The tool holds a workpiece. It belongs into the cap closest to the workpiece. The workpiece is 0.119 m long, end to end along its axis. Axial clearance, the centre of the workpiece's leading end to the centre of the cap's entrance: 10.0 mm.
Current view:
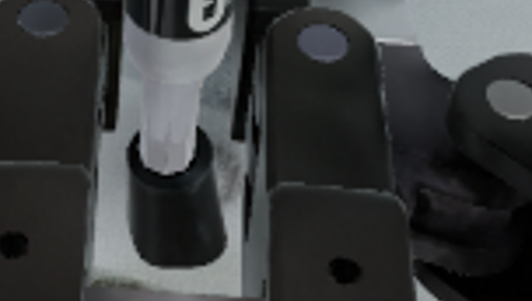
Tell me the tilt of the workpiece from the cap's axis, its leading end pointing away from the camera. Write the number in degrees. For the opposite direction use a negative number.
1

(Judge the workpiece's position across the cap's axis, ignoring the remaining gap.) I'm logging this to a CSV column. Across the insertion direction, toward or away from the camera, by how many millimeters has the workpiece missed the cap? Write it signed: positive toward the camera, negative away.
7.1

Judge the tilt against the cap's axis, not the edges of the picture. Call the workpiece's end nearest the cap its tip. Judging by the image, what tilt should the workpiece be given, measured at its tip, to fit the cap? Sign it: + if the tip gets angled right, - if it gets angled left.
6°

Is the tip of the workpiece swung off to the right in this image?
No.
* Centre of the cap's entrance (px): (169, 152)
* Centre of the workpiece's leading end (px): (166, 152)
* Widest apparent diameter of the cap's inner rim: 58 px
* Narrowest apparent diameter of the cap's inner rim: 47 px
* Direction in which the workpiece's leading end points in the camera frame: [-0.04, 0.73, 0.68]
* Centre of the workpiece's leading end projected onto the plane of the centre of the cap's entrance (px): (169, 187)
